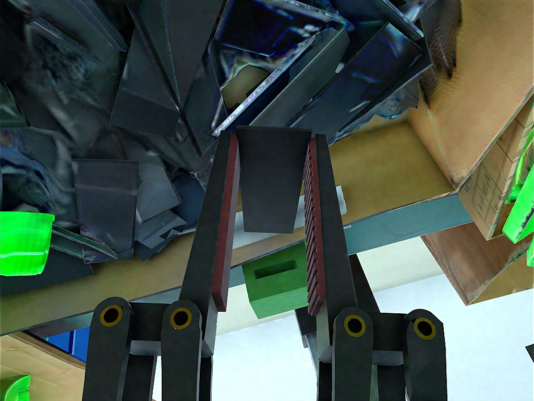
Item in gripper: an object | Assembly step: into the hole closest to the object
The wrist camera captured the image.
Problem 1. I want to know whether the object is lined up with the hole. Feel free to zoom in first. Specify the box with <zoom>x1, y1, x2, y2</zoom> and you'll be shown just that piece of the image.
<zoom>170, 40, 410, 280</zoom>
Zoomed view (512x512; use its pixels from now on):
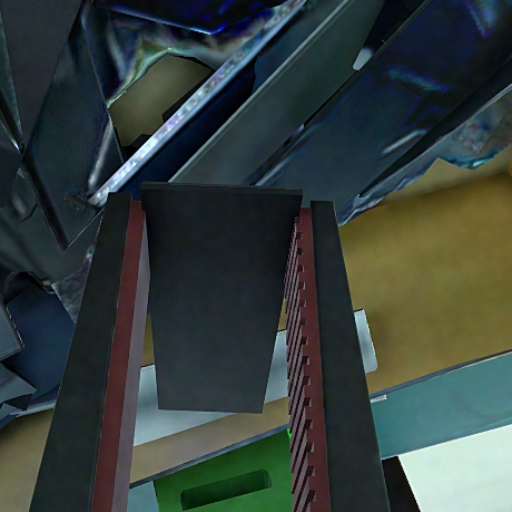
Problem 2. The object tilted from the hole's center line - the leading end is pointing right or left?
Left
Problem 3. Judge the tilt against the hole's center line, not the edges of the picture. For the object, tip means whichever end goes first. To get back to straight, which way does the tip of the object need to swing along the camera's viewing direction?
Toward the camera
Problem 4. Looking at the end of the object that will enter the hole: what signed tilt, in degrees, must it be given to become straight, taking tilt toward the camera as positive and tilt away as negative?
2°
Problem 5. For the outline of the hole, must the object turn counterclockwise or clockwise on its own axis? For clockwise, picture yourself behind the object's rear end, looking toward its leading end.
Counterclockwise
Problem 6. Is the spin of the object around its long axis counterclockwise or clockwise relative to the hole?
Clockwise
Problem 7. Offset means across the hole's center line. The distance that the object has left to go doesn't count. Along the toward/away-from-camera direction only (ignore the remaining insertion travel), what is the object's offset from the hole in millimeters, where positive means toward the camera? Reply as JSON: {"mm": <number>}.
{"mm": 2.1}
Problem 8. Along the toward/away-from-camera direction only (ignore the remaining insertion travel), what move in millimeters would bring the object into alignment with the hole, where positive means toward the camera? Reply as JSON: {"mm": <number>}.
{"mm": -2.1}
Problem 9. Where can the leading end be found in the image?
[210, 407]
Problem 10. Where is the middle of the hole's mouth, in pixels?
[225, 489]
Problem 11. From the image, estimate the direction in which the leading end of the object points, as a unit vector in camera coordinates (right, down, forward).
[-0.02, 0.53, 0.85]
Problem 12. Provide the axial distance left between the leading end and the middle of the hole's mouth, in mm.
71.8 mm
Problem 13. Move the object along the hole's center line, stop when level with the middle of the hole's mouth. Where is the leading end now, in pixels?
[229, 493]
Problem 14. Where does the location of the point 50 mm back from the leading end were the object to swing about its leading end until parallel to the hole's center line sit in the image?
[189, 312]
